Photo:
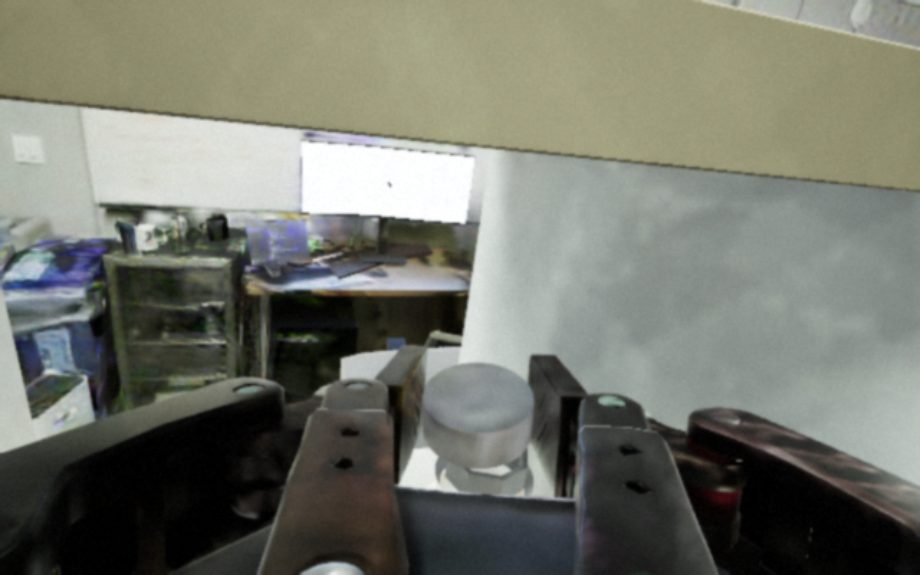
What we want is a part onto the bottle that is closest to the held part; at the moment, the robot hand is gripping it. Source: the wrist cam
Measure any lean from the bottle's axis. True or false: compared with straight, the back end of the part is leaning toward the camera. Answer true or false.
true
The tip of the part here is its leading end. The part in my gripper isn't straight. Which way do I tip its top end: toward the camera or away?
Away from the camera.
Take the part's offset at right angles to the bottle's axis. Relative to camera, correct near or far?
Far
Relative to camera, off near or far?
Near
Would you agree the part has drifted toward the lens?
Yes
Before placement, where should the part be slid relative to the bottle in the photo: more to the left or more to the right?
It should be slid more to the right.
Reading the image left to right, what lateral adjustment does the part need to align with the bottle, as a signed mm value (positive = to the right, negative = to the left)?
+4 mm
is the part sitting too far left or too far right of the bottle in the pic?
too far left
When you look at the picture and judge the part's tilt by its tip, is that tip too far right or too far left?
The tip is too far right.
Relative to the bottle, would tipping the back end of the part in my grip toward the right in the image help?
Yes
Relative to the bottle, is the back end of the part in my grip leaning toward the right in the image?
No
